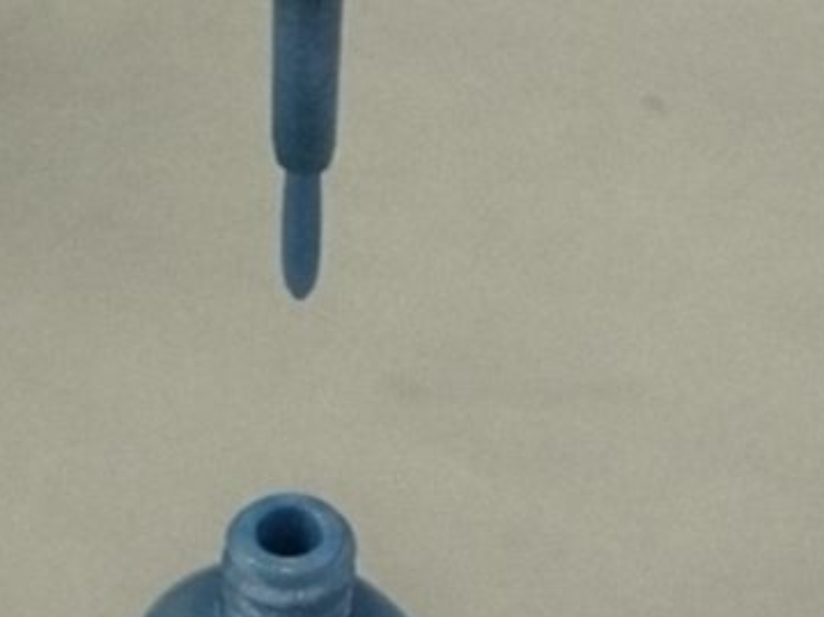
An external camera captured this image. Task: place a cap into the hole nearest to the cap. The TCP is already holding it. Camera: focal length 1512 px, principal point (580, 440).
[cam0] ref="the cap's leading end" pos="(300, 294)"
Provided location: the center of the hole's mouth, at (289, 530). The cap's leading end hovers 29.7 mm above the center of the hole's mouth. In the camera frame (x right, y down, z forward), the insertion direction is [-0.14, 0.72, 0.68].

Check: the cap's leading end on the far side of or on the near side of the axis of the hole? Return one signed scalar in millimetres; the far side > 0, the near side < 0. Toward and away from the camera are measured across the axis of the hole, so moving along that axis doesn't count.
-2
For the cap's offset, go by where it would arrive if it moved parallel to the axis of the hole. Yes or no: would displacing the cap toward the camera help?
No
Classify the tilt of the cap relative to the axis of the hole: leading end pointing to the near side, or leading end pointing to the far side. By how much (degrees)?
4 degrees to the far side
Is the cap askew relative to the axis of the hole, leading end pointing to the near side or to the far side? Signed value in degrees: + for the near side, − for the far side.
-4
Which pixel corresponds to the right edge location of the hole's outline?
(323, 531)
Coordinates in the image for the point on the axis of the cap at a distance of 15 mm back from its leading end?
(304, 141)
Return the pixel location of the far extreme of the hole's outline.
(290, 506)
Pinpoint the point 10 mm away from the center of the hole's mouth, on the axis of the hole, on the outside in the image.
(290, 454)
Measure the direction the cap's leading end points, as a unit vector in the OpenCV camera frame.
[-0.15, 0.68, 0.72]
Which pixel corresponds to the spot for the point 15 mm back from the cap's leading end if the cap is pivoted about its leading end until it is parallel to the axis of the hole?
(302, 134)
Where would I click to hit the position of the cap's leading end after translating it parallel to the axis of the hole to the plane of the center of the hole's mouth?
(295, 545)
